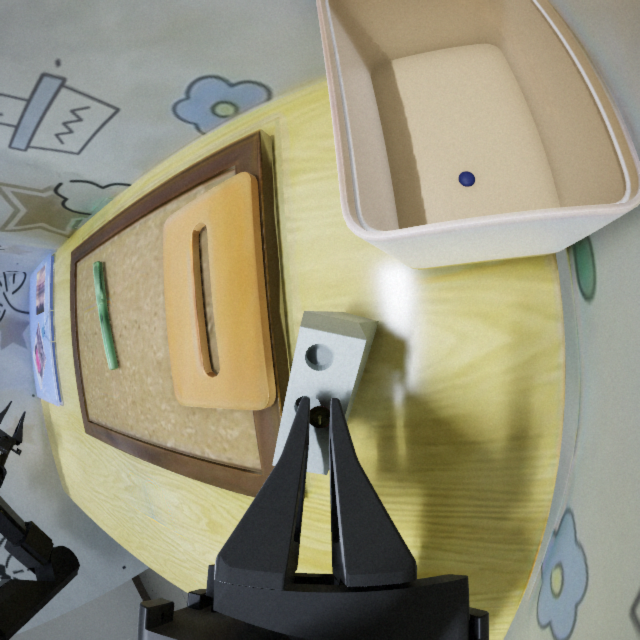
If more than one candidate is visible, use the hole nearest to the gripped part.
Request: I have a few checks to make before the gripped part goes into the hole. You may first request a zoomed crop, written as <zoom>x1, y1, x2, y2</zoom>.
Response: <zoom>260, 370, 360, 470</zoom>
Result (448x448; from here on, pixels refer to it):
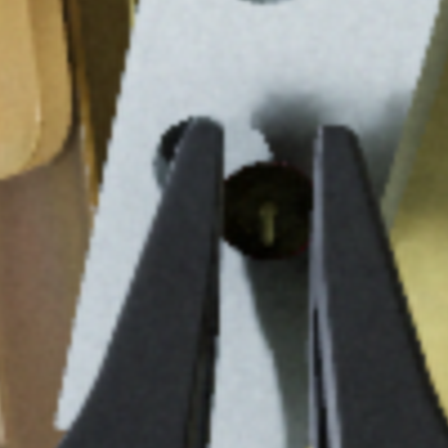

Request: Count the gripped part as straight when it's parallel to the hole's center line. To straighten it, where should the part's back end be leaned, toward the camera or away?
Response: It should be leaned away from the camera.

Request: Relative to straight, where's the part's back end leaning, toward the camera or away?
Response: It's leaning toward the camera.

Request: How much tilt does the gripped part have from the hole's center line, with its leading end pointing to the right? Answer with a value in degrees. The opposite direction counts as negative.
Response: 0

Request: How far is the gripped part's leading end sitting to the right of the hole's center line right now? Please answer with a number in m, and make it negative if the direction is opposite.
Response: 0.006

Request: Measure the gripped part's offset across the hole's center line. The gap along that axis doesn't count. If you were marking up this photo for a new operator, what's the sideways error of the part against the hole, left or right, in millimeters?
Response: Right, 6 mm
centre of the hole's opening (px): [213, 168]
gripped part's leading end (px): [268, 202]
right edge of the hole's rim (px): [274, 170]
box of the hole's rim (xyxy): [152, 114, 274, 219]
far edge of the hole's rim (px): [212, 219]
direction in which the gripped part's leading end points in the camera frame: [0.00, -0.09, 1.00]
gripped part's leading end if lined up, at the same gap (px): [212, 183]
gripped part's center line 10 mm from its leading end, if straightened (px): [267, 255]
